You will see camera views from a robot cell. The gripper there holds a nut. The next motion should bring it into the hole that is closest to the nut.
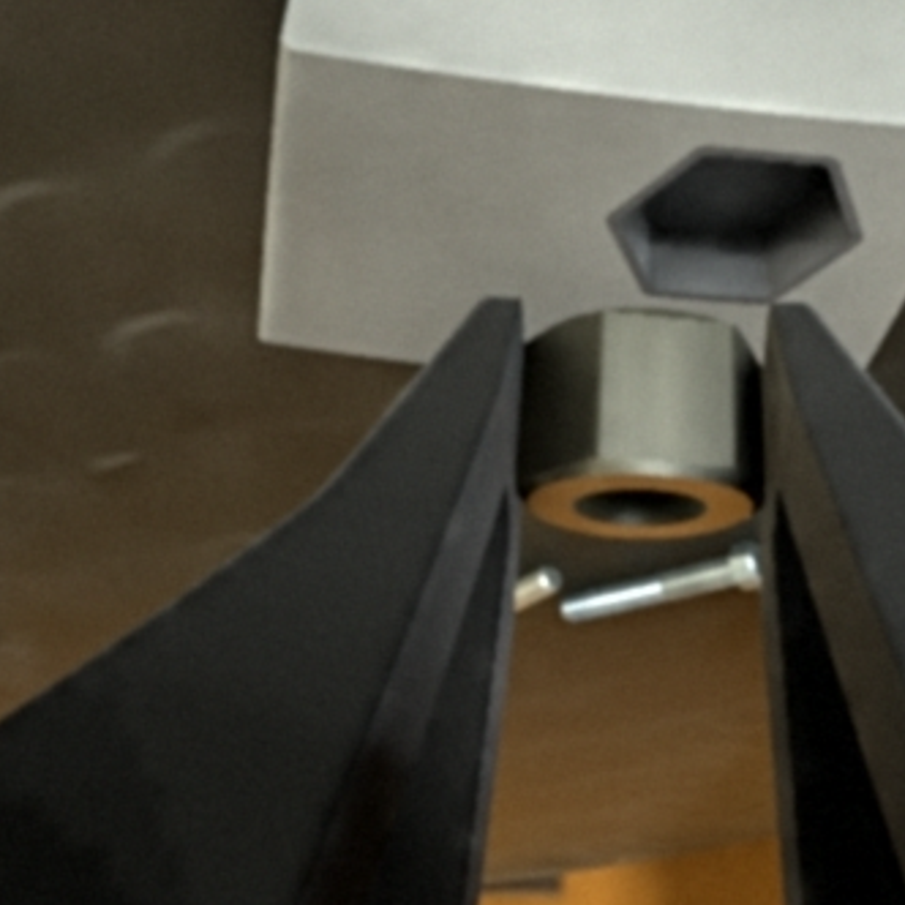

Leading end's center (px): (643, 351)
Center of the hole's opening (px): (737, 230)
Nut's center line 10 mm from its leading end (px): (640, 468)
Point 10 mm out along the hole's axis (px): (749, 319)
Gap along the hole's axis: 16.0 mm
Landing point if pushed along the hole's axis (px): (632, 202)

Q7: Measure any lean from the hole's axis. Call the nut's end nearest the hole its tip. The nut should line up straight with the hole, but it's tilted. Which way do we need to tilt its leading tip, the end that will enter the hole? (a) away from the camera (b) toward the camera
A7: a

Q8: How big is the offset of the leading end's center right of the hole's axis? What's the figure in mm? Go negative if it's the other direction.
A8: -8.8

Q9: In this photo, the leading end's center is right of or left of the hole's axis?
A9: Left

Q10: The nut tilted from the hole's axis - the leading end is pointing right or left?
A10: Right

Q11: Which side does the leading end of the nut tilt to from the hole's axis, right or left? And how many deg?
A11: Right, 5°

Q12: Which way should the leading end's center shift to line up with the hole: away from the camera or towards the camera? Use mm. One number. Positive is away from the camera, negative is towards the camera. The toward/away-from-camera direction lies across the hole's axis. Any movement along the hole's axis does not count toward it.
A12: +5.5

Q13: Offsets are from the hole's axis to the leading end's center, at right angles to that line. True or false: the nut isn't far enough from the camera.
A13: True
